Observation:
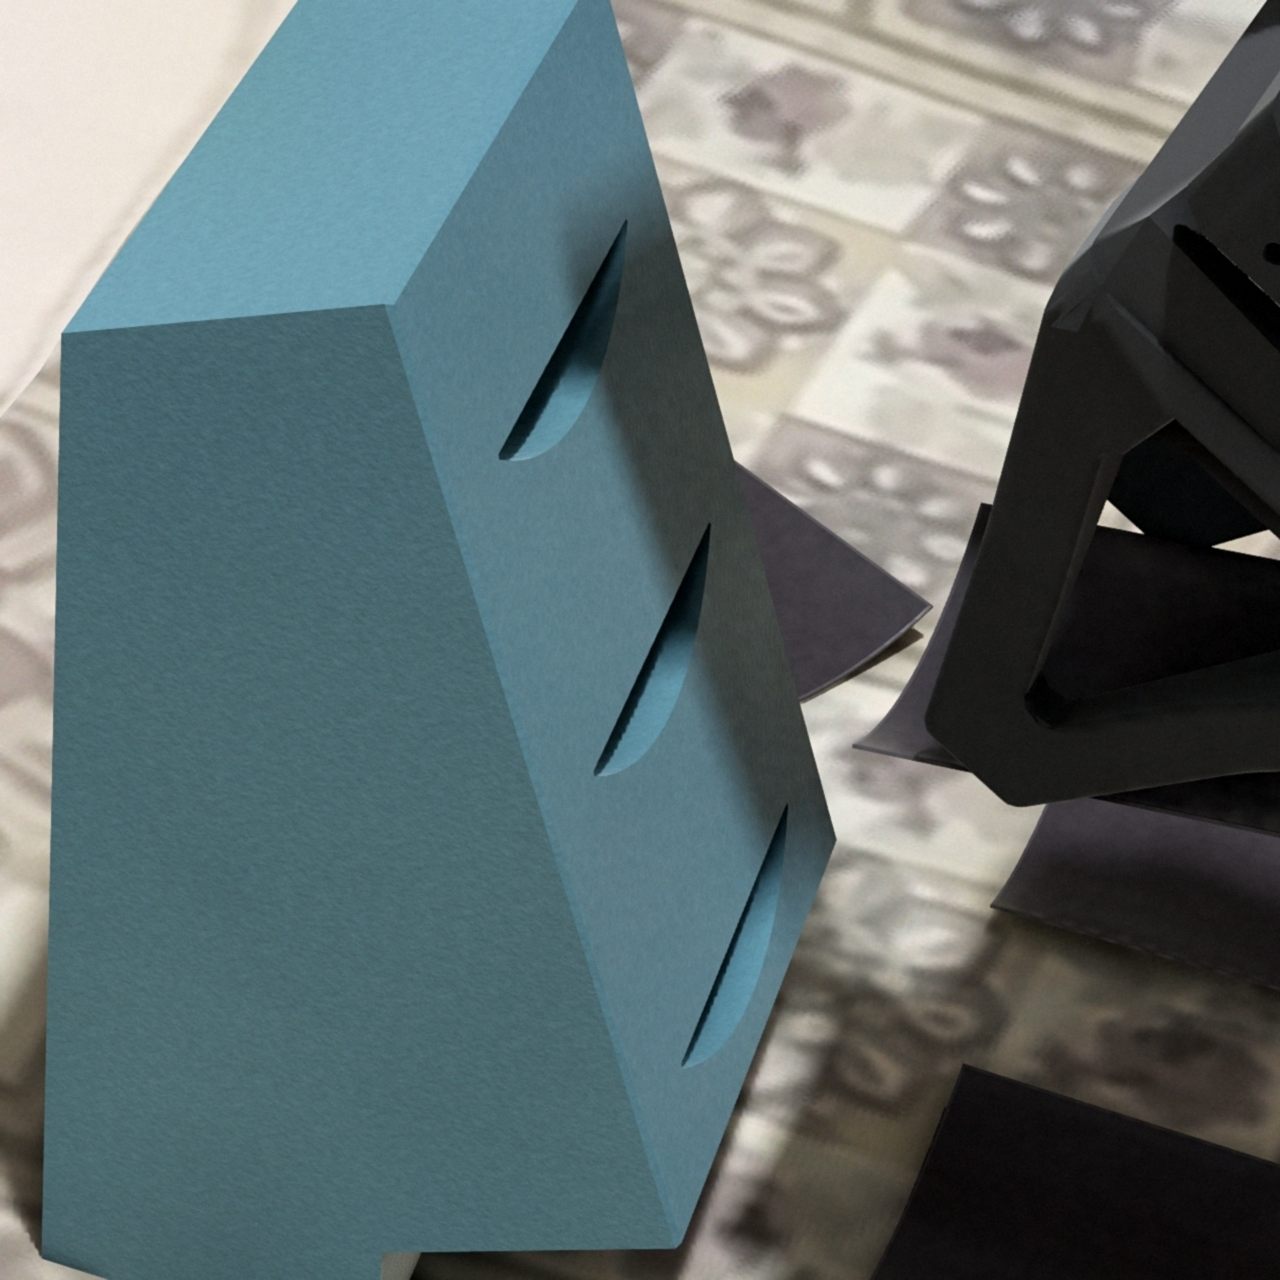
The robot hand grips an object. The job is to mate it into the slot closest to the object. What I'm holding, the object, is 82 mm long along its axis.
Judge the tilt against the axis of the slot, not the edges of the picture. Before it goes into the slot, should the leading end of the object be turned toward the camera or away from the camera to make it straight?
away
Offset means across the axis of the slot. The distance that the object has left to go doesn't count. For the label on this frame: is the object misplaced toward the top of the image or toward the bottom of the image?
Top
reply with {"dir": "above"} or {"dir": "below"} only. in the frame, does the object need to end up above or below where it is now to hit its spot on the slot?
{"dir": "below"}
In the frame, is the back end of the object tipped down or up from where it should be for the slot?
down
